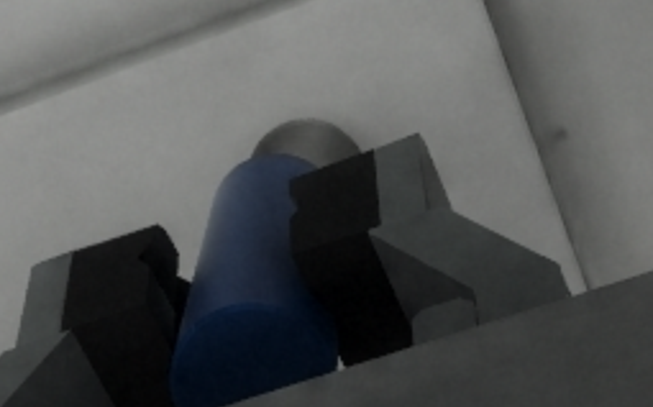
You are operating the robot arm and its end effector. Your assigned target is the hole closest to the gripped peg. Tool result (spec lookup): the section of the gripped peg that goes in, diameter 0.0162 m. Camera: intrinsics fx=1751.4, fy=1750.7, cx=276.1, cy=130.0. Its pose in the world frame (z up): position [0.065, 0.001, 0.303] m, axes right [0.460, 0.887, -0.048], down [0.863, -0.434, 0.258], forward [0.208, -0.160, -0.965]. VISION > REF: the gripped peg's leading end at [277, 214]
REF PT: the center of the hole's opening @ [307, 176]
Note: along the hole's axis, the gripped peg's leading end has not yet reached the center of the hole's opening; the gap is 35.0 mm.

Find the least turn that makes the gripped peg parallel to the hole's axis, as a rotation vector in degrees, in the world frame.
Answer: [-1, -1, 0]
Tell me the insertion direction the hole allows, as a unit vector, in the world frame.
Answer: [0.00, 0.00, -1.00]
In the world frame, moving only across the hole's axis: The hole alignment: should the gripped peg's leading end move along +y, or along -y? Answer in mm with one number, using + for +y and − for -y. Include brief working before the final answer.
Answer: Move right ≈ 3.3 mm, along [0.57, 0.82, 0.00]
Move to the far side ≈ 5.0 mm, along [0.82, -0.57, 0.00]
y: 3.3 × 0.82 + 5.0 × -0.57 = -0.1 mm
Answer: -0.1
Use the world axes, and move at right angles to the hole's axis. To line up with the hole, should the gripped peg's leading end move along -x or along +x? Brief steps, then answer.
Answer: Move right ≈ 3.3 mm, along [0.57, 0.82, 0.00]
Move to the far side ≈ 5.0 mm, along [0.82, -0.57, 0.00]
x: 3.3 × 0.57 + 5.0 × 0.82 = 6.0 mm
Answer: +x
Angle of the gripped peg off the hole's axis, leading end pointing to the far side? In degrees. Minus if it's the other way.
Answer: -1
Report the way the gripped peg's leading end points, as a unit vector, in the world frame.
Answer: [-0.02, 0.01, -1.00]
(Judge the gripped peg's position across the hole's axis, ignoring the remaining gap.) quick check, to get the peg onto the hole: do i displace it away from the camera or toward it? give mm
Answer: away from the camera, 5.0 mm
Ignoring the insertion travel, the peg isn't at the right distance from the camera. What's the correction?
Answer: Move it farther from the camera.
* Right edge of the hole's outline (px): [366, 184]
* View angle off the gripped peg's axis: 19°
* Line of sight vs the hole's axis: 17°
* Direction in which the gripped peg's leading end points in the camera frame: [0.05, -0.28, 0.96]
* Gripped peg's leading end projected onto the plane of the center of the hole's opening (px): [288, 139]
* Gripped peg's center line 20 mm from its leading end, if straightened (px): [268, 268]
